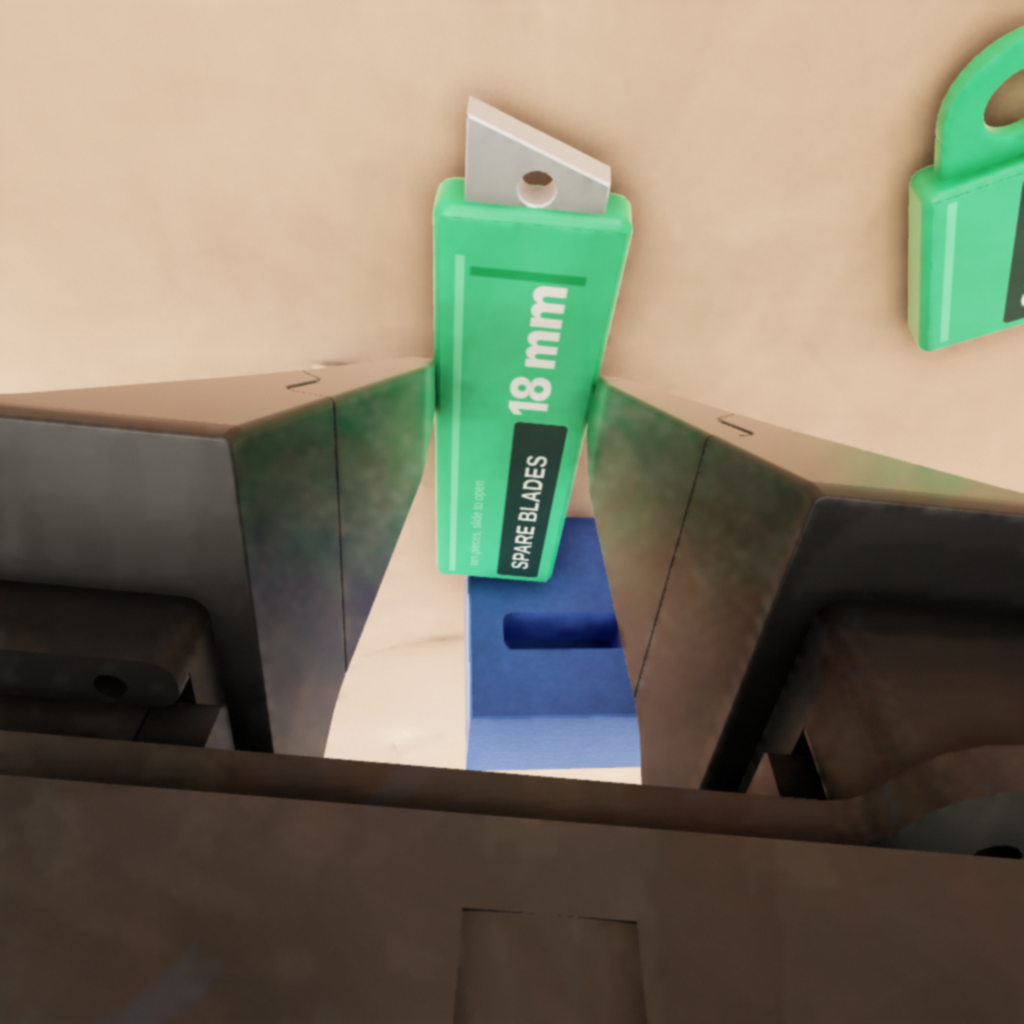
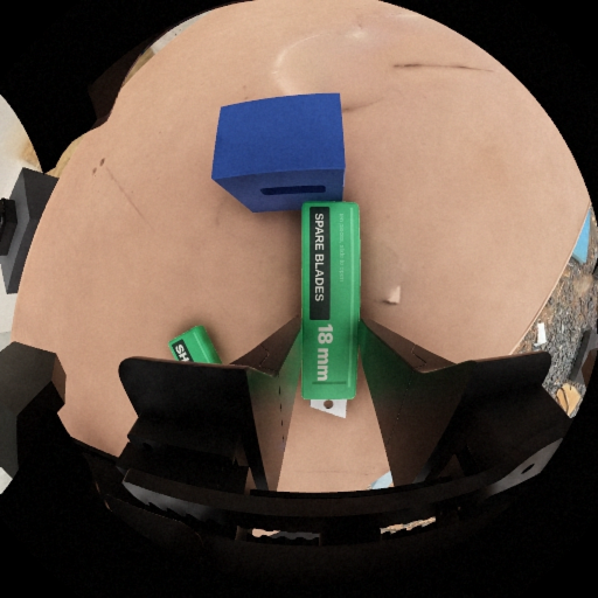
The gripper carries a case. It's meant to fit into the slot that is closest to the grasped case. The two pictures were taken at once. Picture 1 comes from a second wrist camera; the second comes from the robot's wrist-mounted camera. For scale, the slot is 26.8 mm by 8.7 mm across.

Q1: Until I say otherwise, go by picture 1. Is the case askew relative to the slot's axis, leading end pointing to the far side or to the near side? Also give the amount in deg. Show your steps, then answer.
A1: If it were straight, the case would be seen about 31° from end-on
It's seen about 31° from end-on
Its back end leans 31 - 31 = 0°
Final answer: 0°

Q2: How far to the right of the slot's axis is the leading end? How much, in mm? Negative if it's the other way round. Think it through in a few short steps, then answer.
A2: Leading end at (494, 566), slot at (564, 630)
Gap along the axis ≈ 1.1 mm
Pushed straight in, it lands at (494, 568)
Its miss has a component of 80.9 px left
Scale that way ≈ 4.48 px/mm
Offset = 80.9 / 4.48 = 18.1 mm
Final answer: -18.1

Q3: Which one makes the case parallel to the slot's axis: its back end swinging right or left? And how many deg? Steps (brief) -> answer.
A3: Leading end at (494, 566)
50 mm back along its center line: (510, 418)
If it were straight, that would be at (510, 416)
The difference has a component of 0.5 px right
At about 5.74 px/mm, that's 0.5 / 5.74 = 0.1 mm
Its back end leans asin(0.1 / 50) = 0° that way
Final answer: 0°

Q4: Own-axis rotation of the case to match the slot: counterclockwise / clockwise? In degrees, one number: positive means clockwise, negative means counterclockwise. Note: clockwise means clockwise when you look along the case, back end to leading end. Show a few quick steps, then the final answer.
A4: Across its leading end, its midline runs from (438, 561) to (550, 570)
Matched to the slot, that would run from (437, 566) to (550, 566)
So it's rolled about 6° clockwise
Final answer: -6

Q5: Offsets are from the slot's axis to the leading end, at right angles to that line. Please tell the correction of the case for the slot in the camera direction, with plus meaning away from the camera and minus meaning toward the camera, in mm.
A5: -11.9 mm
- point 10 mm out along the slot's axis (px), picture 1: (570, 608)
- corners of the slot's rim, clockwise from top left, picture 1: (502, 612), (622, 612), (627, 647), (504, 649)
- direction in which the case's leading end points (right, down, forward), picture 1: [-0.08, 0.57, 0.82]
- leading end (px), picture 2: (330, 202)
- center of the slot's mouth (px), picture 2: (293, 190)
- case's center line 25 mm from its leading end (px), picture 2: (330, 255)
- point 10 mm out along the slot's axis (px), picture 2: (292, 212)
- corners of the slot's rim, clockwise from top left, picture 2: (258, 188), (325, 185), (326, 192), (264, 195)
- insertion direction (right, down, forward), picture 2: [0.00, -1.00, -0.06]
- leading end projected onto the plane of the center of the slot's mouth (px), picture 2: (330, 200)
